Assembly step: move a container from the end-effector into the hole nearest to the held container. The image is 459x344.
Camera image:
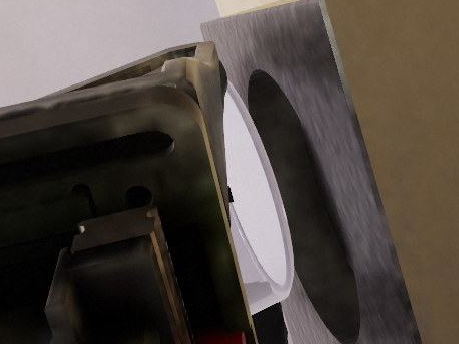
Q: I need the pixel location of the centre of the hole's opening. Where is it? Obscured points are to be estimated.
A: [298, 205]
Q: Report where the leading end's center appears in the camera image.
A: [248, 178]
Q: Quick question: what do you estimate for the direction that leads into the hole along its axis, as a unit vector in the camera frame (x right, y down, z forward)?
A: [0.94, -0.28, 0.20]
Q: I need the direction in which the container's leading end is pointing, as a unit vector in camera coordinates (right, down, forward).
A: [0.93, -0.29, 0.23]
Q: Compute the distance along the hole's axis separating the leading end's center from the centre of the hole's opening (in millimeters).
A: 4.2
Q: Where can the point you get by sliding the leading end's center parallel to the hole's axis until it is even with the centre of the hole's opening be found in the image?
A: [265, 172]
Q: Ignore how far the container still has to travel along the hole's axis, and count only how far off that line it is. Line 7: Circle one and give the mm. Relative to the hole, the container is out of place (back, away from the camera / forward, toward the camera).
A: Back, away from the camera, 20.2 mm
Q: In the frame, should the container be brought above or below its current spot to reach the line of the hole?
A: Below
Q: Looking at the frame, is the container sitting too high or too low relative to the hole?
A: Too high
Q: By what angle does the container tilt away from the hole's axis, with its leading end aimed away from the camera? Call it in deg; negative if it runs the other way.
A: 1.8
